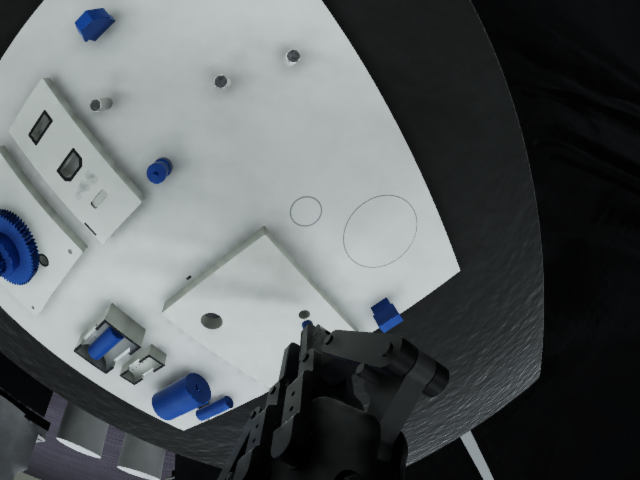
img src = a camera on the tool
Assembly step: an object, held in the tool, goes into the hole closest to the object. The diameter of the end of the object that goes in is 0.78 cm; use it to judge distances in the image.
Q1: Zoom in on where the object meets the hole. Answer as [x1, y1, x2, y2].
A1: [250, 260, 350, 360]
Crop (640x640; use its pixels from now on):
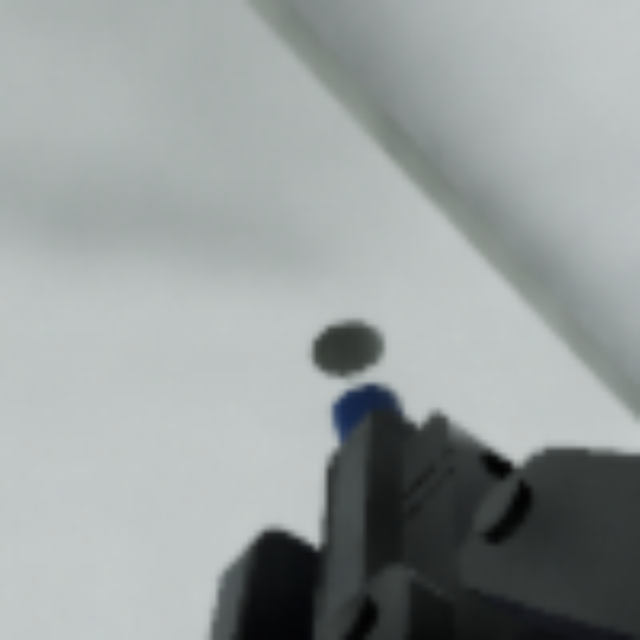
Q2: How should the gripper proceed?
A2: Move the object 10.0 mm away from the camera. Then push it straight in.
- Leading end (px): (365, 406)
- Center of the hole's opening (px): (348, 350)
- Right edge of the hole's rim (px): (383, 340)
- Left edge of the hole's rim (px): (312, 359)
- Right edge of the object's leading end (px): (399, 397)
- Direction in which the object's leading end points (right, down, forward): [-0.23, -0.47, 0.85]
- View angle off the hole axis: 44°
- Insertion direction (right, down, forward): [-0.22, -0.46, 0.86]
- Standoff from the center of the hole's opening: 20.0 mm
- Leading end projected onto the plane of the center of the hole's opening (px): (333, 291)
